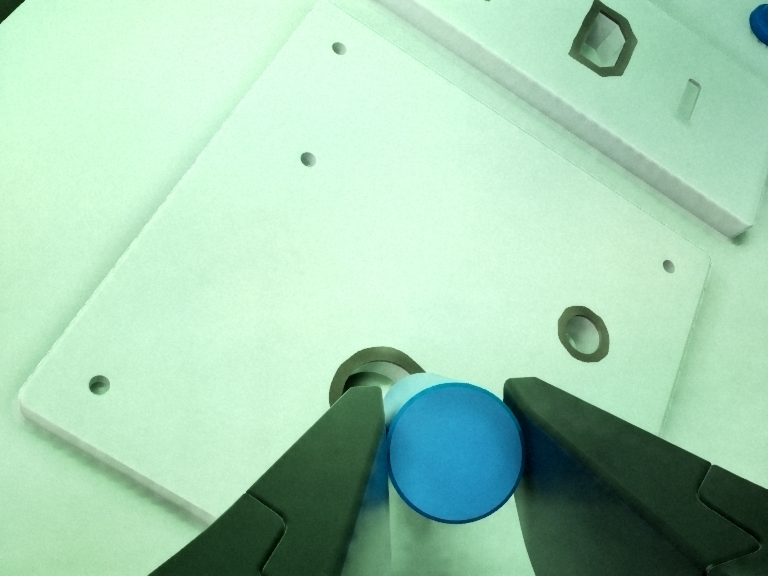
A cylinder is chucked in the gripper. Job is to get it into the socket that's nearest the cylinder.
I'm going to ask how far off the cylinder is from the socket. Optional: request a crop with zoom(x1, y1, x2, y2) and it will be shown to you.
zoom(280, 156, 700, 576)
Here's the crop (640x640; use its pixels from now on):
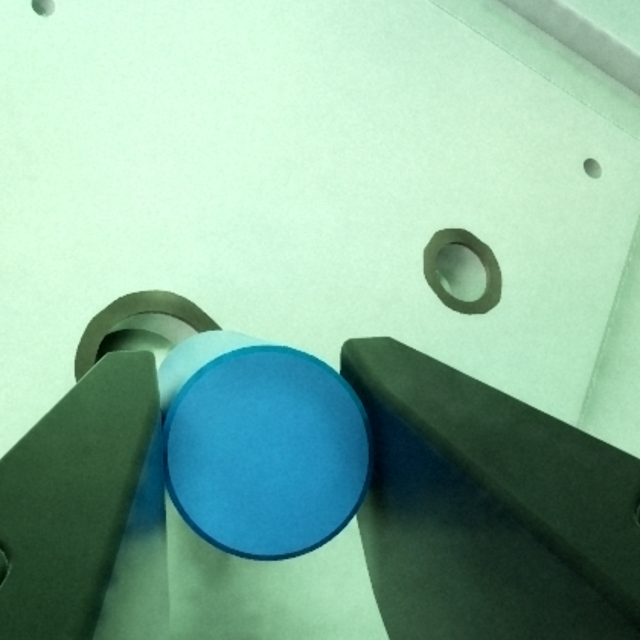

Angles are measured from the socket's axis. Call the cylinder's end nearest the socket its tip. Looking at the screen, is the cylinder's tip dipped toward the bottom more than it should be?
No

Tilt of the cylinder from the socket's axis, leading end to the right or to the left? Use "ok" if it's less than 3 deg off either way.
right

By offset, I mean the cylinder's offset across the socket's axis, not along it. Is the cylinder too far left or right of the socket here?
right

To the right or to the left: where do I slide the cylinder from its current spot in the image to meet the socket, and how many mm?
To the left, 2.9 mm

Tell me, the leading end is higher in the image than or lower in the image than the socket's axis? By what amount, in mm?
lower, 5.5 mm
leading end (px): (221, 400)
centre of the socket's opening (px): (160, 378)
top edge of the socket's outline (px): (159, 310)
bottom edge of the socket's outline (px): (160, 448)
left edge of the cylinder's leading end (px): (150, 393)
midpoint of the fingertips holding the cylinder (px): (233, 405)
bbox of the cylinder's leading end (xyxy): [151, 330, 291, 471]
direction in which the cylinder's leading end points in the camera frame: [-0.02, 0.08, 1.00]
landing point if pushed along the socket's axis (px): (182, 423)
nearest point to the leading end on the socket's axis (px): (196, 351)
